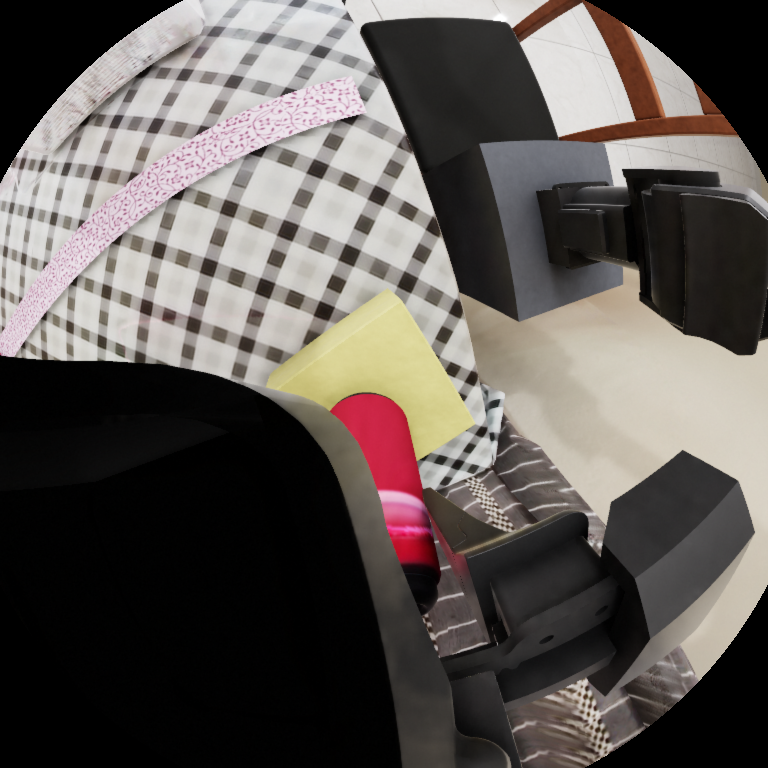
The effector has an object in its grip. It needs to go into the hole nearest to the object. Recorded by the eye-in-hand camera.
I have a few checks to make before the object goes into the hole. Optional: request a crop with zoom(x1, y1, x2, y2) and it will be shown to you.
zoom(260, 300, 440, 480)
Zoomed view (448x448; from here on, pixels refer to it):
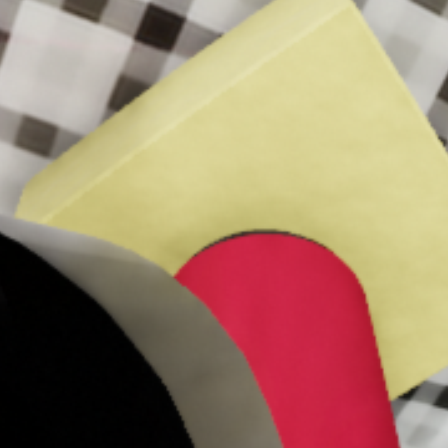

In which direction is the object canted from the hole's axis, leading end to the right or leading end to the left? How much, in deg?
3° right

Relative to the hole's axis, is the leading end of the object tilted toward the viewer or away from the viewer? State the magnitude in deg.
0°

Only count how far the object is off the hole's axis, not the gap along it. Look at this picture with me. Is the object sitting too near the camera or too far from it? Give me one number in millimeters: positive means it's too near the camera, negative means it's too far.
+8 mm

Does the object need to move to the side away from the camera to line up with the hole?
Yes
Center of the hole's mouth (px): (261, 316)
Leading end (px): (260, 306)
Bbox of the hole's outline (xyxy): [162, 230, 358, 390]
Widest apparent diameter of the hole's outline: 197 px
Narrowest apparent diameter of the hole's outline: 158 px
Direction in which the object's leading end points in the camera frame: [-0.12, -0.47, 0.87]
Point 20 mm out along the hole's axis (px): (272, 365)
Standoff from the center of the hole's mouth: 7 mm
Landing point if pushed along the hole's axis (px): (257, 291)
